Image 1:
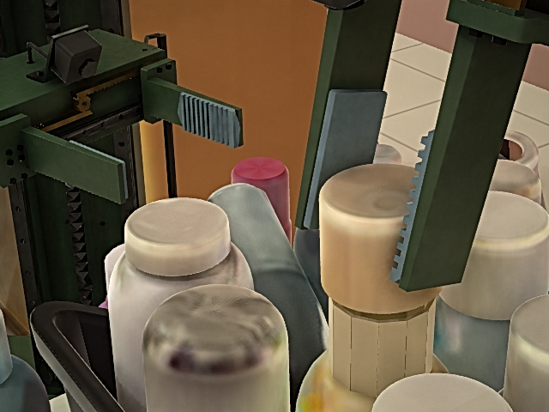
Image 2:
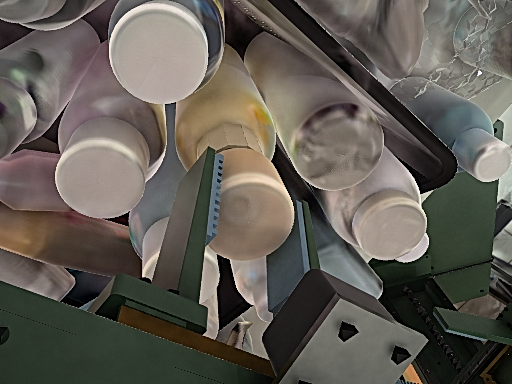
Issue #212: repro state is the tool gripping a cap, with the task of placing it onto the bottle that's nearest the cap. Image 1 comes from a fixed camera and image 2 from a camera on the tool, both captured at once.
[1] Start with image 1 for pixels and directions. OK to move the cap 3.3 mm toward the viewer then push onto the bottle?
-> No. Swing the cap's back end 3° to the right, pivoting on its leading end. Then make that move, and slide it straight on.
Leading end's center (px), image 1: (382, 278)
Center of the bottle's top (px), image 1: (382, 292)
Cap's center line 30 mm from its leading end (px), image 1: (381, 196)
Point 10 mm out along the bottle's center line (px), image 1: (383, 265)
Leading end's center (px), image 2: (237, 188)
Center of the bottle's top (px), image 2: (234, 178)
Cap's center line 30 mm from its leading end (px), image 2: (248, 220)
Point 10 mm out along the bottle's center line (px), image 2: (237, 188)
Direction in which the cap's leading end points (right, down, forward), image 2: [-0.18, -0.43, 0.88]
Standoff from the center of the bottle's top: 3.2 mm
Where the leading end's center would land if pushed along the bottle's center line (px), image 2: (236, 184)
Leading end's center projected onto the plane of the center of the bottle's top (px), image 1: (382, 287)
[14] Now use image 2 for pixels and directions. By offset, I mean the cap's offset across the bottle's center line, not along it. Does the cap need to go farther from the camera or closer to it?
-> Closer to the camera, by 3.3 mm.
